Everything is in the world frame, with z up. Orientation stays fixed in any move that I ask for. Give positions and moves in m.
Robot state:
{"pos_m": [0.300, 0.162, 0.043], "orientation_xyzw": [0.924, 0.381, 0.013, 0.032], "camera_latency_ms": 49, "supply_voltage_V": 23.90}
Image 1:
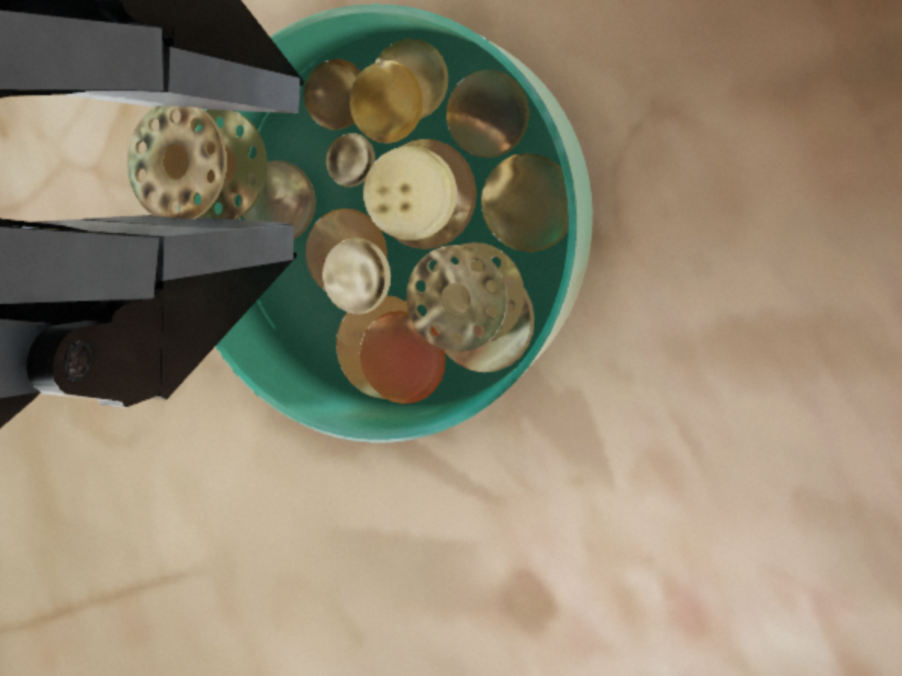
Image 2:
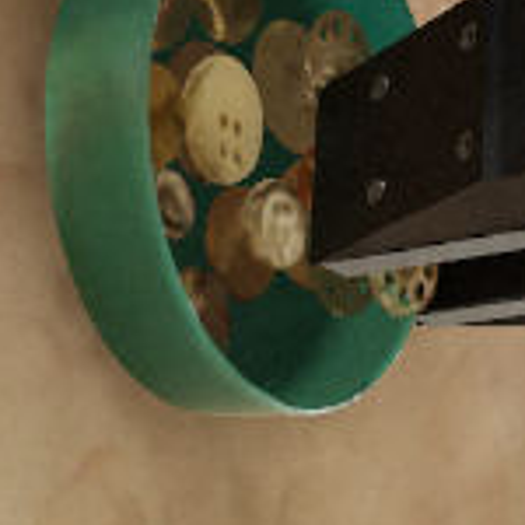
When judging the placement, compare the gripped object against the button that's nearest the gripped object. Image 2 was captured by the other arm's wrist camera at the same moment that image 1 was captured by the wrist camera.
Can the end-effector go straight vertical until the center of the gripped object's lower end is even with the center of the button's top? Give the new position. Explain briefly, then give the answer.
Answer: Now at [0.300, 0.162, 0.043]
Move by [0.000, 0.000, -0.030]
x: 0.300 + 0.000 = 0.300
y: 0.162 + 0.000 = 0.162
z: 0.043 - 0.030 = 0.013
So: [0.300, 0.162, 0.013]
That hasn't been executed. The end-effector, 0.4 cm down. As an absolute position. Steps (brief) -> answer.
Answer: Now at [0.300, 0.162, 0.043]
Move by [0.000, 0.000, -0.004]
x: 0.300 + 0.000 = 0.300
y: 0.162 + 0.000 = 0.162
z: 0.043 - 0.004 = 0.039
So: [0.300, 0.162, 0.039]
